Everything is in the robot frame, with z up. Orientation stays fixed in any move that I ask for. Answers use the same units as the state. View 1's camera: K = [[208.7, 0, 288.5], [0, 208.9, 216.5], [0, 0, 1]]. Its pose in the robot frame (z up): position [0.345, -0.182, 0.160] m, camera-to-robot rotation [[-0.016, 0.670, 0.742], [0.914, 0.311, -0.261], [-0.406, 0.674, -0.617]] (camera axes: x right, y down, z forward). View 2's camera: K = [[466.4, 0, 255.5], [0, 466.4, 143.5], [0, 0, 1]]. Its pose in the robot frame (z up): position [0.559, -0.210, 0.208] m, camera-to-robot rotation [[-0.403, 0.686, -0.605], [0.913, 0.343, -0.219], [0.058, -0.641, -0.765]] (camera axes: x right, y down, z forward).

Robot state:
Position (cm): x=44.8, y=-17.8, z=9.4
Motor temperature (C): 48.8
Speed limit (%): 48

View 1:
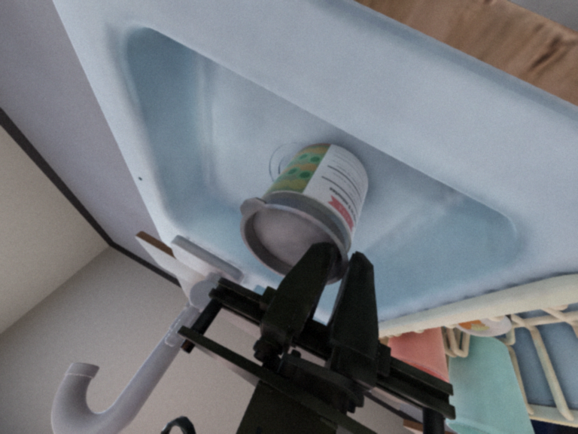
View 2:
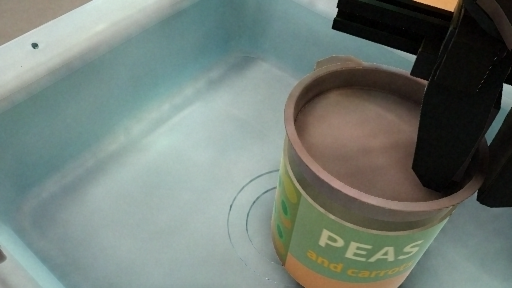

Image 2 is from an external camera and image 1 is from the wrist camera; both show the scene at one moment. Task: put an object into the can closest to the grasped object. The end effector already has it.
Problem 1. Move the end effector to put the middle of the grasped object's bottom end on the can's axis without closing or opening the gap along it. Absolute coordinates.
x=44.7, y=-17.8, z=9.4
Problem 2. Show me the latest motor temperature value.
48.8 C
